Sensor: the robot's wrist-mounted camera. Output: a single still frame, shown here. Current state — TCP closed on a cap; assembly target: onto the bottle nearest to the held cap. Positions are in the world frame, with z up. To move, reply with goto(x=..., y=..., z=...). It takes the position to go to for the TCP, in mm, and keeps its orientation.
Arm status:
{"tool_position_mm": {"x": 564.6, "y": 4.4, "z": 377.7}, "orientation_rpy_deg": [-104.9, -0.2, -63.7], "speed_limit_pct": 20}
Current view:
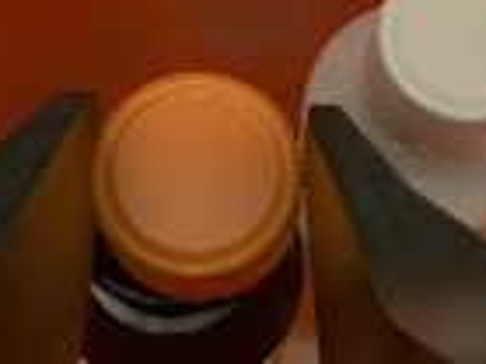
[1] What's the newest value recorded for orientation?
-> [-104.9, -0.2, -63.7]
